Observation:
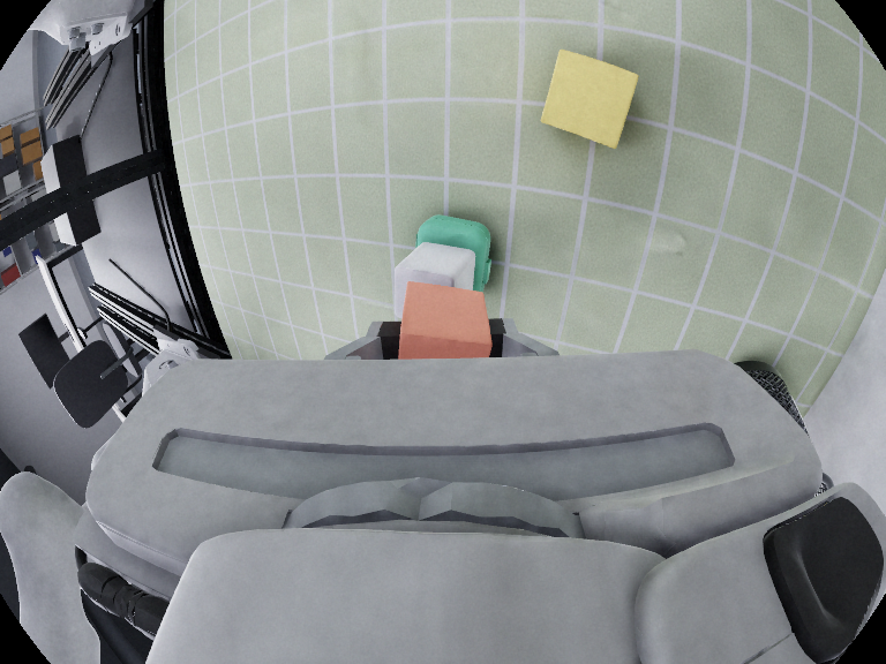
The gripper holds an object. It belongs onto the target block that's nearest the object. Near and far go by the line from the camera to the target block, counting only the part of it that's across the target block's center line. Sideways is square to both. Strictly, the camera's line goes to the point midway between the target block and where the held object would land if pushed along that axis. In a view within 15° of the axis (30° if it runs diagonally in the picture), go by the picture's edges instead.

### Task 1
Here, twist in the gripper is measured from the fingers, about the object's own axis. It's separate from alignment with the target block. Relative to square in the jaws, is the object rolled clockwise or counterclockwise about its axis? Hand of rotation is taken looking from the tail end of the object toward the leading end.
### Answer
Clockwise

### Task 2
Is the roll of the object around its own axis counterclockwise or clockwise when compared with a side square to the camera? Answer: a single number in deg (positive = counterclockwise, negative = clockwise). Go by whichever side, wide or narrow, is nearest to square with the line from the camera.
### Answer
-6.2

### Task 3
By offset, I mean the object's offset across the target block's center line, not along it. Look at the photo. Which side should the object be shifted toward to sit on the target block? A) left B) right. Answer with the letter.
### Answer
A

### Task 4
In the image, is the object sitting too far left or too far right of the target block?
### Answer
Right

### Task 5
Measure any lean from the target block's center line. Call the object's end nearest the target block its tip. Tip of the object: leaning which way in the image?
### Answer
Left

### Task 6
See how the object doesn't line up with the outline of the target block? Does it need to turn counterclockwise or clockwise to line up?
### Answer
counterclockwise

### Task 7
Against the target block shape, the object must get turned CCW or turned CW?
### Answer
CCW
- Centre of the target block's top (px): [421, 298]
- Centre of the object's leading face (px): [440, 316]
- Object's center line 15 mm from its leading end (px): [439, 337]
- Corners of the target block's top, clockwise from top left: [391, 264], [454, 276], [451, 332], [394, 318]
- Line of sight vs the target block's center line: 38.4°
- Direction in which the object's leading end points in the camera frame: [0.02, -0.66, 0.75]
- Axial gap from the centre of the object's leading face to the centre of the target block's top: 11 mm
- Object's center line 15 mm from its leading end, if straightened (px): [427, 333]
